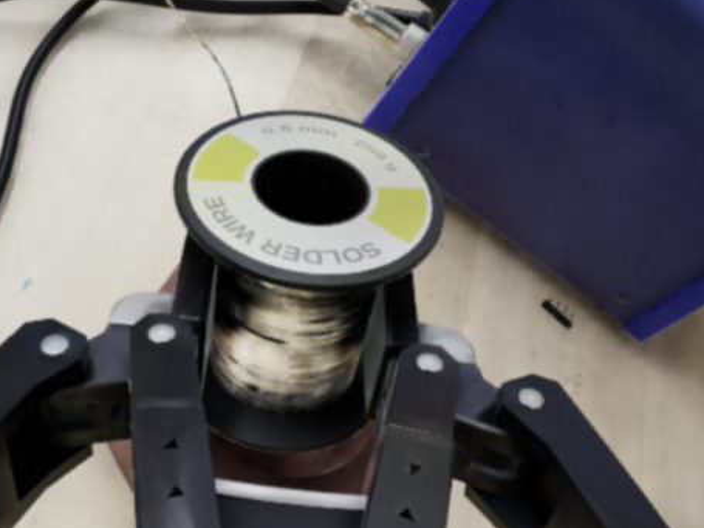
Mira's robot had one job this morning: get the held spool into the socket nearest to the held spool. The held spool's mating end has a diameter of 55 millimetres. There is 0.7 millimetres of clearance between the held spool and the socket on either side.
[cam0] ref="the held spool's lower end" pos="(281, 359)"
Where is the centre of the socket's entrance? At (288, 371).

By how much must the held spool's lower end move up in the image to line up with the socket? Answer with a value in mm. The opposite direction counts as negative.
+1.9

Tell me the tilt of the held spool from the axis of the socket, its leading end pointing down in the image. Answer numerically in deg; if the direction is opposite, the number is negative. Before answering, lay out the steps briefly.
Leading end at (281, 359)
50 mm back along its center line: (308, 202)
If it were straight, that would be at (371, 267)
The difference has a component of 61.1 px up in the image
At about 4.3 px/mm, that's 61.1 / 4.3 = 14.2 mm
Its back end leans asin(14.2 / 50) = 16° that way, so its leading end points down in the image
So: +16

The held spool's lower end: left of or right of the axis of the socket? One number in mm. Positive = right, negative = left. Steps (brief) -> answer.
Leading end at (281, 359), socket at (288, 371)
Gap along the axis ≈ 11.1 mm
Pushed straight in, it lands at (266, 375)
Its miss has a component of 21.4 px left
Scale that way ≈ 3.68 px/mm
Offset = 21.4 / 3.68 = 5.8 mm
So: -5.8

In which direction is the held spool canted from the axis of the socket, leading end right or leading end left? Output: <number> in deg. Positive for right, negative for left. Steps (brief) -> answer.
Leading end at (281, 359)
50 mm back along its center line: (308, 202)
If it were straight, that would be at (371, 267)
The difference has a component of 56.3 px left
At about 4.74 px/mm, that's 56.3 / 4.74 = 11.9 mm
Its back end leans asin(11.9 / 50) = 14° that way, so its leading end points right
So: +14

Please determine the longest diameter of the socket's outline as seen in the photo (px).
215 px

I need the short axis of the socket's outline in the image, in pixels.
186 px

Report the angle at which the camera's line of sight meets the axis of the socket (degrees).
30 degrees

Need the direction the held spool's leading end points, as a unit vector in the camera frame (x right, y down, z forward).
[-0.15, 0.68, 0.71]

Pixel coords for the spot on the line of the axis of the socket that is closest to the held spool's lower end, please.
(303, 356)
